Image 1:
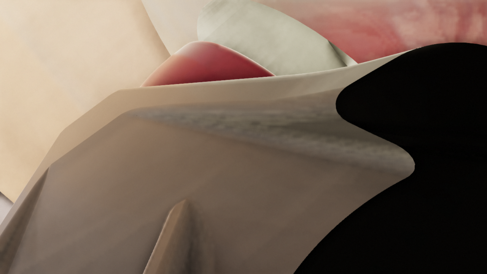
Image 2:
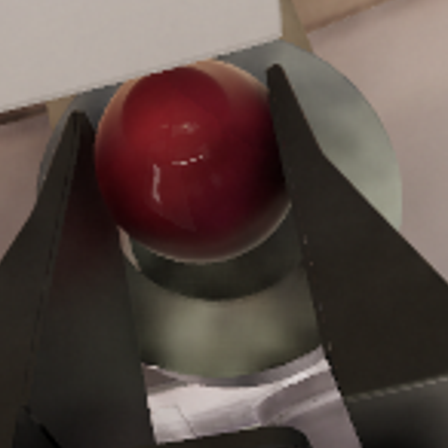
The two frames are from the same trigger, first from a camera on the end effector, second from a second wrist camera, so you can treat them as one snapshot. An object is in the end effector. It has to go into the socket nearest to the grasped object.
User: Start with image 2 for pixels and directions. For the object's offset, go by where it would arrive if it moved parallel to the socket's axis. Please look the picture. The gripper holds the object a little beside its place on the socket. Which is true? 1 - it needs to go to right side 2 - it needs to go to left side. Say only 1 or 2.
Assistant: 1
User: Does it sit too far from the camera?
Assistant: Yes.
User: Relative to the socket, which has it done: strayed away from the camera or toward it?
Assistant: away
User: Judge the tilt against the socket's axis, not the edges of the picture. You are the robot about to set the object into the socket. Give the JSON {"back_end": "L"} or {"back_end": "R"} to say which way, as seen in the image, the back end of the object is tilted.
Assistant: {"back_end": "L"}
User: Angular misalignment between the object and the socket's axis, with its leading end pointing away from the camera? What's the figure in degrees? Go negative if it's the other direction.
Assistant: 0.2
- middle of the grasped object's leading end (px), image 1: (280, 137)
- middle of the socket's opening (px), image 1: (305, 133)
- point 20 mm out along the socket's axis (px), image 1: (205, 236)
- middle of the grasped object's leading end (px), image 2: (201, 170)
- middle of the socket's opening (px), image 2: (216, 195)
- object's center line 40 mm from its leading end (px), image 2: (173, 110)
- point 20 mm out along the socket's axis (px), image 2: (207, 170)
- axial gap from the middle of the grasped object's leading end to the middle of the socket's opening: 1.4 mm
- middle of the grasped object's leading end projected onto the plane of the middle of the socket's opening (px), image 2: (202, 172)
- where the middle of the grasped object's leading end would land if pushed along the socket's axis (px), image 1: (286, 131)
